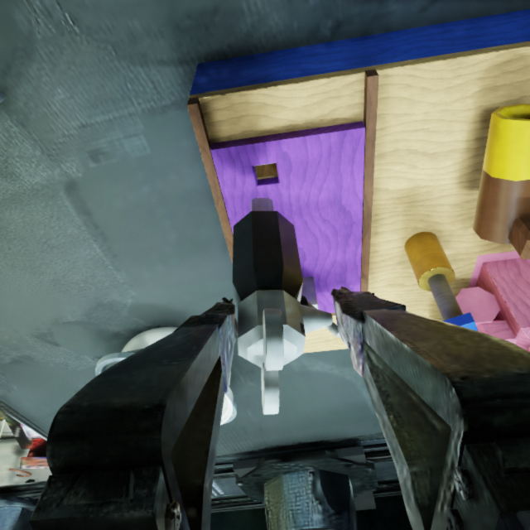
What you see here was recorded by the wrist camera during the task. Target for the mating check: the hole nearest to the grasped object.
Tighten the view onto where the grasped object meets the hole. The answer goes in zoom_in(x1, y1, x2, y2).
zoom_in(190, 140, 330, 280)
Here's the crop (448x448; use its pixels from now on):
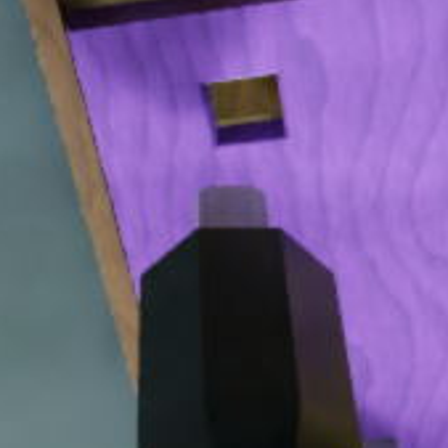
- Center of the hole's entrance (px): (246,112)
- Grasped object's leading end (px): (229,205)
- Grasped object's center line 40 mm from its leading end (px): (241,382)
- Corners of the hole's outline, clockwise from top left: (203,85), (278,74), (287,138), (214,148)
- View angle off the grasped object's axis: 34 degrees
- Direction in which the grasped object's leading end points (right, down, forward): [-0.05, -0.68, 0.74]
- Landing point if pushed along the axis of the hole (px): (227,140)
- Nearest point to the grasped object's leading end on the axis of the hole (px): (249,176)

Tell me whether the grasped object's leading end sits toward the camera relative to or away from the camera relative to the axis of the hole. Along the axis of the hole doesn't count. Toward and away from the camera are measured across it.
Away

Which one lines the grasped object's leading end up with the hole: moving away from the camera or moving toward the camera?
Toward

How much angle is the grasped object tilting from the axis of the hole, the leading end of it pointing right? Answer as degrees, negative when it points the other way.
-1

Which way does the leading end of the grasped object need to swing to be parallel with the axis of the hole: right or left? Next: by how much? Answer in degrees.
Right, 1 degree

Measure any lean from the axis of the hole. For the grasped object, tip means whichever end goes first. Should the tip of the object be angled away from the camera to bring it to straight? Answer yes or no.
no

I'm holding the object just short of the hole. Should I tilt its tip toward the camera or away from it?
Toward the camera.

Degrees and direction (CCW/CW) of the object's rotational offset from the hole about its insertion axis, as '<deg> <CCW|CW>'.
10 CW

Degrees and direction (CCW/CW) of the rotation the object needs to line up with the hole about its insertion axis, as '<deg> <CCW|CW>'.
10 CCW
